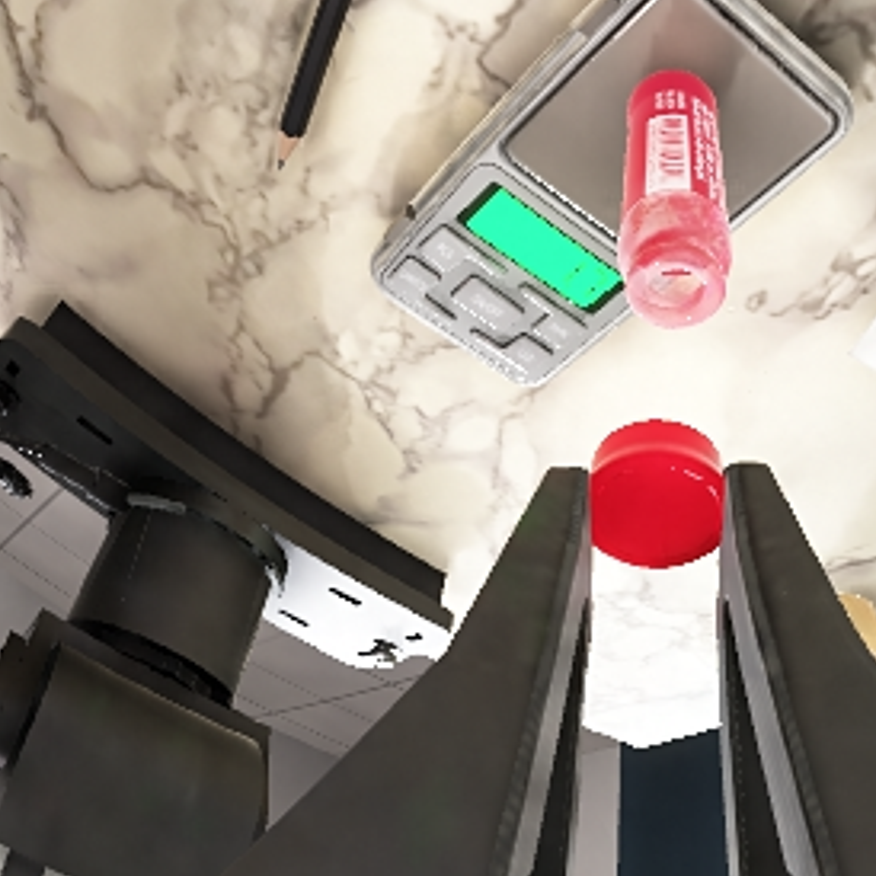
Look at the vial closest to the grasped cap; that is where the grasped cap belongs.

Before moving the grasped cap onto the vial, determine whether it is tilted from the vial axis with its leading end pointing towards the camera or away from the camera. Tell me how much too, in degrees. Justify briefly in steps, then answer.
If it were straight, the grasped cap would be seen about 52° from end-on
It's seen about 38° from end-on
Its rear end leans 52 - 38 = 14° towards the camera, so its leading end points away from the camera
Answer: Away, 14°
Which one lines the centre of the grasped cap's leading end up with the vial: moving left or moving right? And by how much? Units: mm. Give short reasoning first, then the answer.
Leading end at [656, 469], vial at [675, 294]
Gap along the axis ≈ 35.4 mm
Pushed straight on, it lands at [658, 287]
Its miss has a component of 17.6 px left
Scale that way ≈ 6.5 px/mm
Offset = 17.6 / 6.5 = 2.7 mm
Answer: Right, 2.7 mm
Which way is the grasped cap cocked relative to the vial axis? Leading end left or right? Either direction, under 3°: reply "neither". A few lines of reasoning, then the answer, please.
Leading end at [656, 469]
10 mm back along its center line: [656, 522]
If it were straight, that would be at [656, 535]
The difference has a component of 0.4 px right
At about 8.79 px/mm, that's 0.4 / 8.79 = 0.0 mm
Its rear end leans asin(0.0 / 10) = 0° that way
Answer: neither
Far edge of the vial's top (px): [675, 331]
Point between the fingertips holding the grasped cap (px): [656, 494]
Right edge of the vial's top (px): [726, 294]
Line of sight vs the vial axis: 41°
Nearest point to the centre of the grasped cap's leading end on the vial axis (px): [678, 476]
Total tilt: 14°
